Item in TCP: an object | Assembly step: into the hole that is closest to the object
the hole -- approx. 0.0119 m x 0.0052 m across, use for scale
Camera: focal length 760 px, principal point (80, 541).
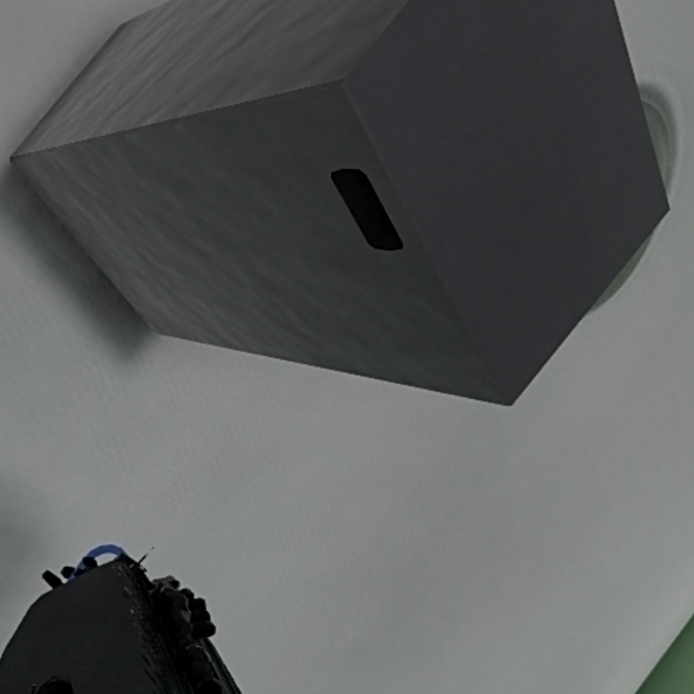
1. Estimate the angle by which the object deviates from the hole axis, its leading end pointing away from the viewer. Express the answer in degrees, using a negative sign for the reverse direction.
-4

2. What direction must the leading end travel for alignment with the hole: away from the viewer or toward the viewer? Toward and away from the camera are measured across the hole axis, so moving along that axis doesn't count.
toward

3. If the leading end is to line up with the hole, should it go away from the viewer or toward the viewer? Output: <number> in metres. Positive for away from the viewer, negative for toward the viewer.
-0.0108

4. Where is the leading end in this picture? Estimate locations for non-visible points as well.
(122, 547)

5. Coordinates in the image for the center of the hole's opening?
(367, 211)

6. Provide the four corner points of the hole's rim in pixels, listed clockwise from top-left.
(326, 170), (361, 166), (407, 251), (372, 250)

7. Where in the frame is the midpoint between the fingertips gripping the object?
(108, 588)

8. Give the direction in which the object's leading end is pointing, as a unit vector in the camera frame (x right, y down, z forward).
[0.57, -0.82, -0.05]

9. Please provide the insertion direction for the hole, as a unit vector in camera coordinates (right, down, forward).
[0.63, -0.77, 0.02]

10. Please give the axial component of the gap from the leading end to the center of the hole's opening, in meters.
0.0459 m

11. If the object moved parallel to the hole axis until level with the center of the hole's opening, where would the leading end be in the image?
(352, 265)

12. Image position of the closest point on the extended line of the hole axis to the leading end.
(107, 529)
